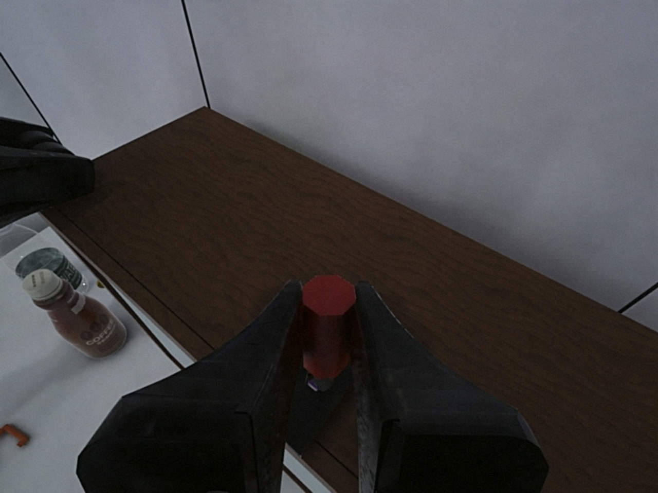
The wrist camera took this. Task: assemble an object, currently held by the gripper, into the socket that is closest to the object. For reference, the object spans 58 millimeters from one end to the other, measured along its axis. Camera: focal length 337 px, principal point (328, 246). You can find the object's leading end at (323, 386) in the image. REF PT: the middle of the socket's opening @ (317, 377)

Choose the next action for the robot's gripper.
Tilt the object's upper end 9° toward the camera, pivoting on its bottom. Shift the object 2.5 mm left and 4.8 mm away from the camera. Then push it straight in.
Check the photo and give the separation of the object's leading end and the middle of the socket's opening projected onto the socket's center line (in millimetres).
3.7 mm
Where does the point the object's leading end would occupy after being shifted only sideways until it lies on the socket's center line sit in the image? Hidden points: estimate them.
(317, 374)
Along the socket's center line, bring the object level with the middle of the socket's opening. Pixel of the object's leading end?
(323, 389)
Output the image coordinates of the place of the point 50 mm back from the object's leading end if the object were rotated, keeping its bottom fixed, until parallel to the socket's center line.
(325, 333)
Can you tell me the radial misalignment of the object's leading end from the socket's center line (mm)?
5.4 mm
